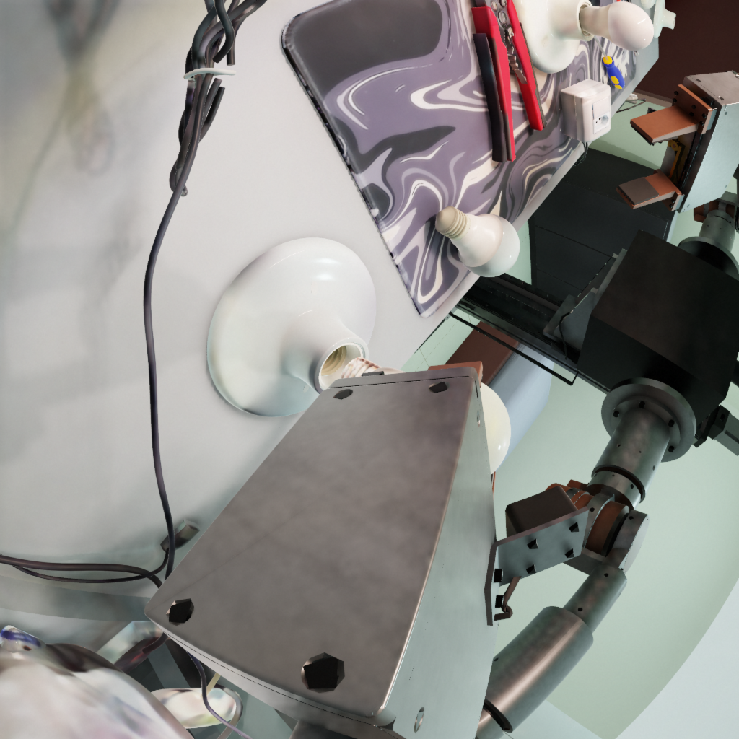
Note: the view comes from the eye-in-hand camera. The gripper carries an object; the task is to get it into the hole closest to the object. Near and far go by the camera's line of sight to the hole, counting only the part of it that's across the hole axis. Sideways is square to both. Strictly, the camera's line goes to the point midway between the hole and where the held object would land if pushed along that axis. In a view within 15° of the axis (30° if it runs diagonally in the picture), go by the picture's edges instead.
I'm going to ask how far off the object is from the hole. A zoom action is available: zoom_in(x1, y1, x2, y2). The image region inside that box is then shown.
zoom_in(310, 320, 410, 420)
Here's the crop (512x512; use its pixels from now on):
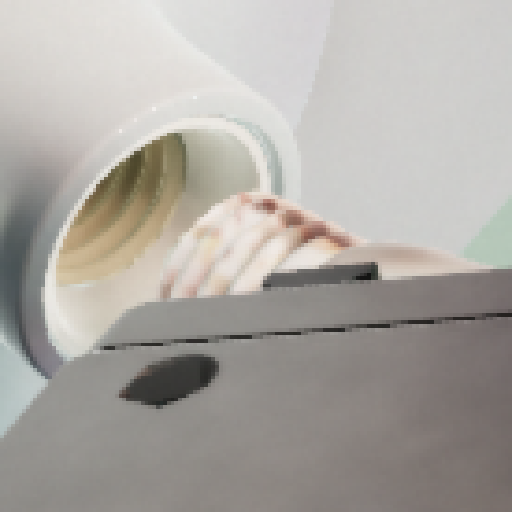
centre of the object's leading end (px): (182, 260)
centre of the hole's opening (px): (167, 249)
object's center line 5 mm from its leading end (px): (210, 276)
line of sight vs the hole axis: 52°
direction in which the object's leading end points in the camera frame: [-0.74, -0.40, 0.55]
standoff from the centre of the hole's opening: 2.8 mm
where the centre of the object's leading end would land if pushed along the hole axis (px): (168, 249)
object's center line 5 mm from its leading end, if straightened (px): (207, 280)
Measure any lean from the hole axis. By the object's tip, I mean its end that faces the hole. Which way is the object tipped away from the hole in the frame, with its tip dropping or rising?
dropping
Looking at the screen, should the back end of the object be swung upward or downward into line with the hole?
downward
